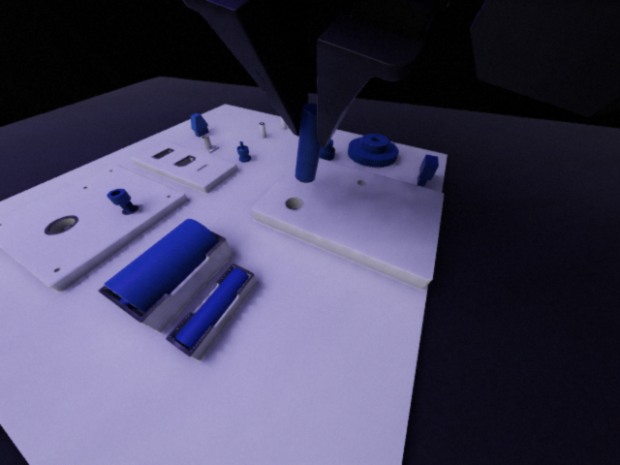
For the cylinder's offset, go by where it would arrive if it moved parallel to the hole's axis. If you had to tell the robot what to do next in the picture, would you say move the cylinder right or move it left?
I'd say move it left.
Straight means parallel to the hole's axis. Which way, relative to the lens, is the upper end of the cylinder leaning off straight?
Toward the lens
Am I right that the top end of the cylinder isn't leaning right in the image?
No
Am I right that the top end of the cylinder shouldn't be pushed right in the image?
Yes
